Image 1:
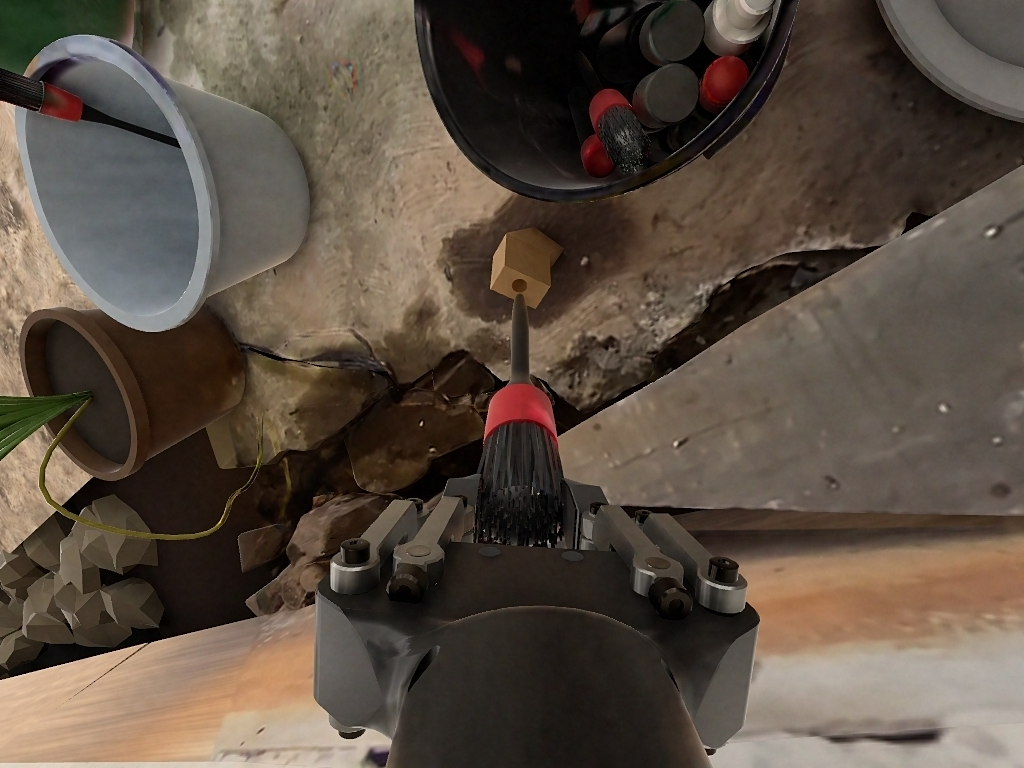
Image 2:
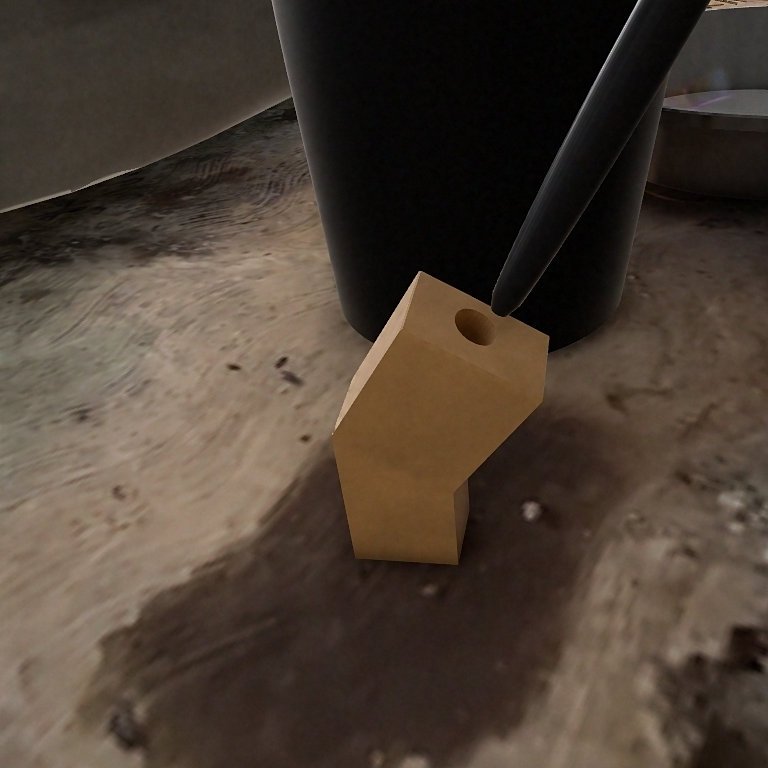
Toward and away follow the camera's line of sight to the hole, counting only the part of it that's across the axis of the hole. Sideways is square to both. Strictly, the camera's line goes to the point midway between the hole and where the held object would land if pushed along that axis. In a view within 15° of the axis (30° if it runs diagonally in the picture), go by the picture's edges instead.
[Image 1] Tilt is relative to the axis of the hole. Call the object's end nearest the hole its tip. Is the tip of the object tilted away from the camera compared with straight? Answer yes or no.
yes
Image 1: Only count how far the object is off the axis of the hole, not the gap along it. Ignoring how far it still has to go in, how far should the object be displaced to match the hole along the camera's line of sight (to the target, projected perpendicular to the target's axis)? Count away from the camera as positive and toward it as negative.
-3 mm
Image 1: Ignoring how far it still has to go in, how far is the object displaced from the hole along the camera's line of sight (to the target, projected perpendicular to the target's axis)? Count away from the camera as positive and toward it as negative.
+3 mm
